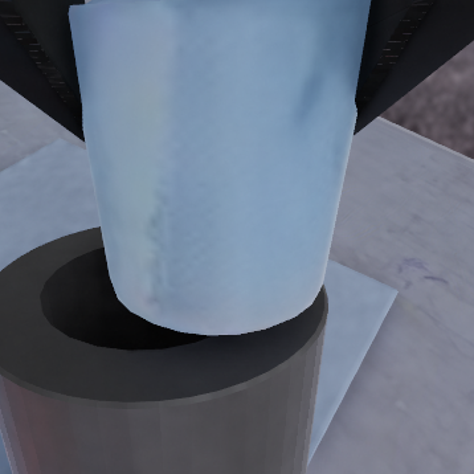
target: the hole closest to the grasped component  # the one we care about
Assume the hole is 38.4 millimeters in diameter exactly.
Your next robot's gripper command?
Move the grasped component 11.2 mm left and 6.2 mm away from the camera. Then push it straight in.
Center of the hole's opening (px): [149, 284]
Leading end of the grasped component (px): [214, 281]
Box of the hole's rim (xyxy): [39, 239, 259, 350]
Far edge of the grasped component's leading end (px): [207, 238]
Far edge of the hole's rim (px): [152, 239]
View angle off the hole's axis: 60°
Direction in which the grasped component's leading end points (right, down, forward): [0.05, 0.87, 0.49]
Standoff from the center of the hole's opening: 3.7 mm
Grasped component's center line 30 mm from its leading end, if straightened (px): [214, 86]
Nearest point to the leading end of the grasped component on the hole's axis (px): [147, 266]
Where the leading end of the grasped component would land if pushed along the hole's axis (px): [214, 300]
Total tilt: 0°
